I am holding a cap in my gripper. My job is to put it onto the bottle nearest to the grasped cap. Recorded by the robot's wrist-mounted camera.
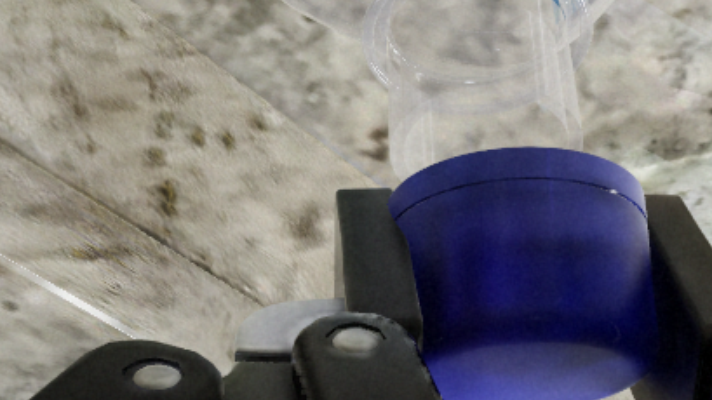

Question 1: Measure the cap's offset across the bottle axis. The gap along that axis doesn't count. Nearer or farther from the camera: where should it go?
farther
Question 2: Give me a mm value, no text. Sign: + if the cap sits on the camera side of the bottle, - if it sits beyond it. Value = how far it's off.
4
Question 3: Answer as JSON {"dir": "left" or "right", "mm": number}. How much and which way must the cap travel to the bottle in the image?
{"dir": "left", "mm": 3}
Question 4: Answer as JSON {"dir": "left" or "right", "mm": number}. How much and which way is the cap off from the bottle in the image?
{"dir": "right", "mm": 3}
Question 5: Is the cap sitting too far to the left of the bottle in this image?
No
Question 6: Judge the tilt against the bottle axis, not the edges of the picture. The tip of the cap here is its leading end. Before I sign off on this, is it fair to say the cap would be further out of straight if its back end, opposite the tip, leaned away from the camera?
Yes
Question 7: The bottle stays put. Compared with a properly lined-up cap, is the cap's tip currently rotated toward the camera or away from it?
The tip is rotated 12° toward the camera.
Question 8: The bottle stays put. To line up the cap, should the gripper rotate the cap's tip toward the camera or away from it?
Rotate the tip 12° away from the camera.
